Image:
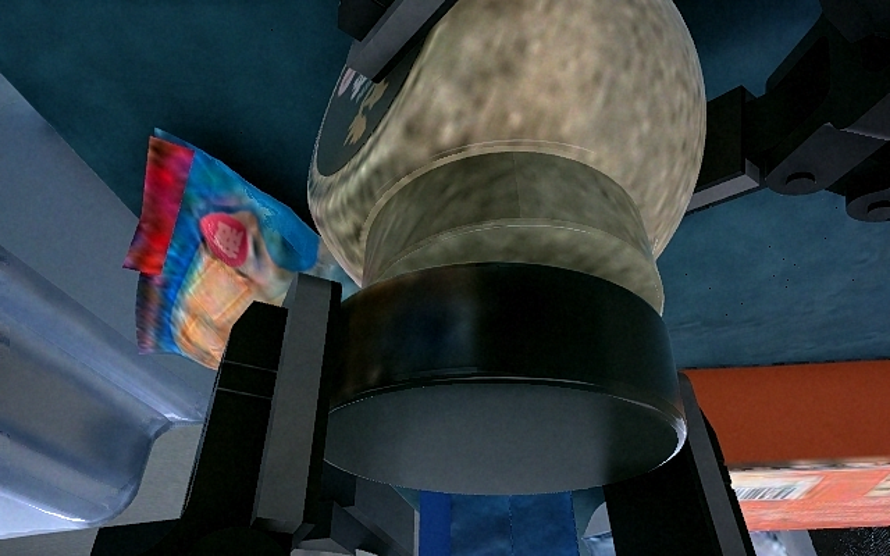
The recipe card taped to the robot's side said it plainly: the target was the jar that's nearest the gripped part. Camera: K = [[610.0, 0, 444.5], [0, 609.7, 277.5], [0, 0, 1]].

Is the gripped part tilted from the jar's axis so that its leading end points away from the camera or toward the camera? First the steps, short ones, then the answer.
Leading end at [490, 353]
10 mm back along its center line: [490, 407]
If it were straight, that would be at [493, 404]
The difference has a component of 3.2 px away from the camera
At about 2.8 px/mm, that's 3.2 / 2.8 = 1.1 mm
Its tail end leans asin(1.1 / 10) = 6° that way, so its leading end points toward the camera
=> toward

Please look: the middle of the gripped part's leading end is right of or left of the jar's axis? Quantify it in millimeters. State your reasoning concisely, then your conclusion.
Leading end at [490, 353], jar at [509, 328]
Gap along the axis ≈ 4.5 mm
Pushed straight on, it lands at [488, 332]
Its miss has a component of 21.3 px left
Scale that way ≈ 5.5 px/mm
Offset = 21.3 / 5.5 = 3.9 mm
=> left, 3.9 mm

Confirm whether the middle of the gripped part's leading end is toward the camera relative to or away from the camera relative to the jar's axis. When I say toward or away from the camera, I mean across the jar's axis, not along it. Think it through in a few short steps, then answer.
Leading end at [490, 353], jar at [509, 328]
Gap along the axis ≈ 4.5 mm
Pushed straight on, it lands at [488, 332]
Its miss has a component of 2.2 px away from the camera
Scale that way ≈ 3.1 px/mm
Offset = 2.2 / 3.1 = 0.7 mm
=> away

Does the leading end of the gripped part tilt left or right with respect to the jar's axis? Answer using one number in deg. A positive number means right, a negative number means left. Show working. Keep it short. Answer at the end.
Leading end at [490, 353]
10 mm back along its center line: [490, 407]
If it were straight, that would be at [493, 404]
The difference has a component of 2.9 px left
At about 5.94 px/mm, that's 2.9 / 5.94 = 0.5 mm
Its tail end leans asin(0.5 / 10) = 3° that way, so its leading end points right
=> 3

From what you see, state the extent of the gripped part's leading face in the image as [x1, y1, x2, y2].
[319, 257, 668, 413]

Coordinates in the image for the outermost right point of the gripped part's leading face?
[665, 349]

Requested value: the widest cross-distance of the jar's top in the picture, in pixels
308 px

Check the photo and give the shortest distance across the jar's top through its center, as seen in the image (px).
175 px

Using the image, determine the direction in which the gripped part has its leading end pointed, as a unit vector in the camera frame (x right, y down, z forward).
[0.03, -0.84, 0.54]

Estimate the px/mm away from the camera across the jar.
3.1

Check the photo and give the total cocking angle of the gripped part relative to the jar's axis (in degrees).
7°
